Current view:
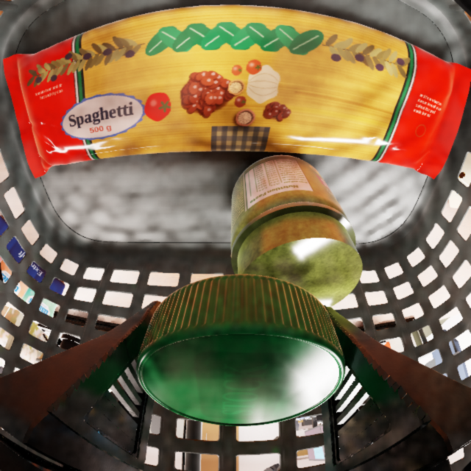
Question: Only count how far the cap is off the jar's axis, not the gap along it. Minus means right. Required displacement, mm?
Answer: -27.8 mm
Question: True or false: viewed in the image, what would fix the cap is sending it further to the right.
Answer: True
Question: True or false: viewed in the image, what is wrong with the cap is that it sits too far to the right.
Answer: False
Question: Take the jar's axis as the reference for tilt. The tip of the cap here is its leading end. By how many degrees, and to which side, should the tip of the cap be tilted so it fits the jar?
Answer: 2.2° to the right
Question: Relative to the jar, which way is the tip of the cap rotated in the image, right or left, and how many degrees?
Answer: Left, 2.2 degrees
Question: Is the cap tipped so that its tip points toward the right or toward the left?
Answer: Its tip points toward the left.
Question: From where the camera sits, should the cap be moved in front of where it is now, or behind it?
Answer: behind
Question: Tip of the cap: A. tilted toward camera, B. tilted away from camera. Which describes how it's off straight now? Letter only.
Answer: B
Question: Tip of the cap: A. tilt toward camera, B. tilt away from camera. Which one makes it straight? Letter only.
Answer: A
